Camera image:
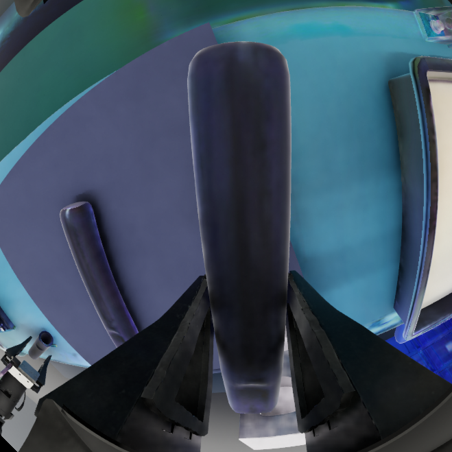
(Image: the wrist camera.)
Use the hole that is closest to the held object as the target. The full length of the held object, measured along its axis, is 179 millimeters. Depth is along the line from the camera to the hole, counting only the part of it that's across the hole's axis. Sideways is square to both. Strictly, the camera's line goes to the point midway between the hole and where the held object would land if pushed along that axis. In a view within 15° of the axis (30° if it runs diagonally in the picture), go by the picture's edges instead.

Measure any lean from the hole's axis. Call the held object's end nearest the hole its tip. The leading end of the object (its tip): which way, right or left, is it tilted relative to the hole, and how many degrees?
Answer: Left, 12°
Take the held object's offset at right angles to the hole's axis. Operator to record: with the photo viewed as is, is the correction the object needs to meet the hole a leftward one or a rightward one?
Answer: Rightward
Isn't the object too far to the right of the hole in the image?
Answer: No
